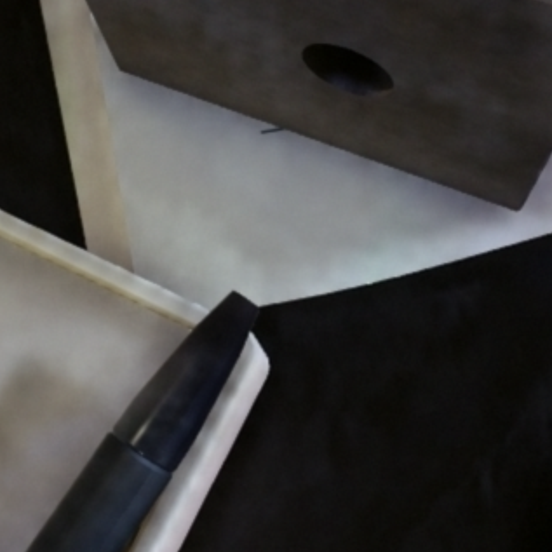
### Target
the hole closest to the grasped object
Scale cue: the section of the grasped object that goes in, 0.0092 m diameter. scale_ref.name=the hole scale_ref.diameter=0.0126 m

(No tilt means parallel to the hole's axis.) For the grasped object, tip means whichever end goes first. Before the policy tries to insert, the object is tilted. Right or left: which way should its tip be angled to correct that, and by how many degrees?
Left, 11.5 degrees

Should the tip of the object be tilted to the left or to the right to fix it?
The tip should be tilted to the left.

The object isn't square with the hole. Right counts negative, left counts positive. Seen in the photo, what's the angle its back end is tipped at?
11.5°

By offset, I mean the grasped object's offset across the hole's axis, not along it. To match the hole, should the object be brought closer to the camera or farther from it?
Farther

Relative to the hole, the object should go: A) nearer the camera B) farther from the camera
B

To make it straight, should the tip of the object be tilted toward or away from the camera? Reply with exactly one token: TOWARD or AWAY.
AWAY
